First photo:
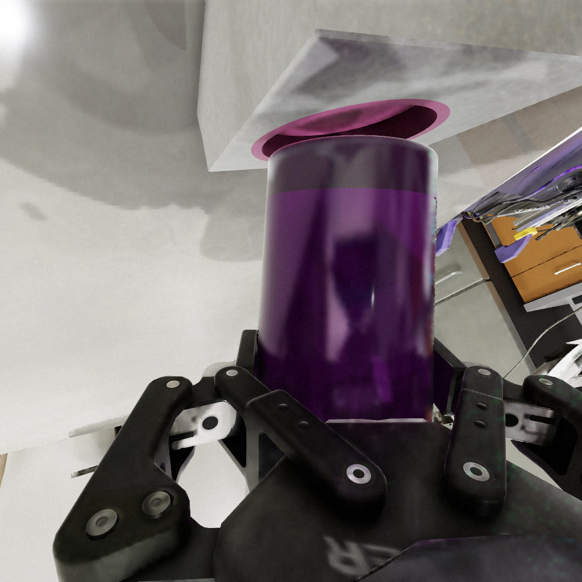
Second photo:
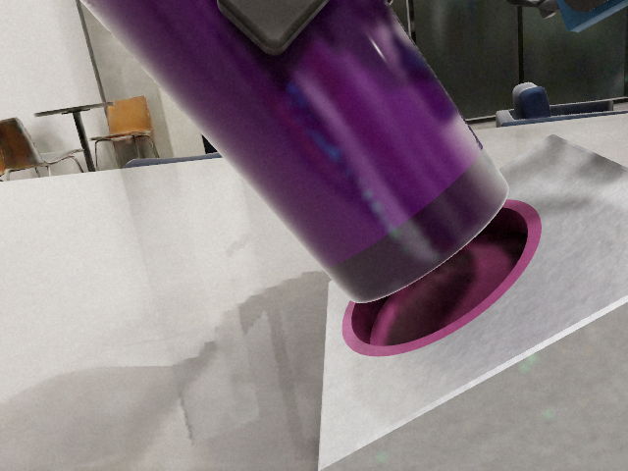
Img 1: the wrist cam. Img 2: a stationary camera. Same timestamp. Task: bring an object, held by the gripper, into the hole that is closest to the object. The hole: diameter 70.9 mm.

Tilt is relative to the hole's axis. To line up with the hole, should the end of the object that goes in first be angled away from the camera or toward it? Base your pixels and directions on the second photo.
away

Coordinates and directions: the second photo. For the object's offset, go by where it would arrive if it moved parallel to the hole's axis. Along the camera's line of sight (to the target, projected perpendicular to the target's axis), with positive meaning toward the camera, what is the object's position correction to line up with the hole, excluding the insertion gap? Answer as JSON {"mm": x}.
{"mm": 1}

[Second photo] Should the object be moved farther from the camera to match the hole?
No

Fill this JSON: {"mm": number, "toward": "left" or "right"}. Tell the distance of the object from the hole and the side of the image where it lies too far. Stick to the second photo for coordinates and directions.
{"mm": 4, "toward": "right"}

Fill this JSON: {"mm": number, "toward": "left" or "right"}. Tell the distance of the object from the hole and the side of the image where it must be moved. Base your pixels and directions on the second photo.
{"mm": 4, "toward": "left"}

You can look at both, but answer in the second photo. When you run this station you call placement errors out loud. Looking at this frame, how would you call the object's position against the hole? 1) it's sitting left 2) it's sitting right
2
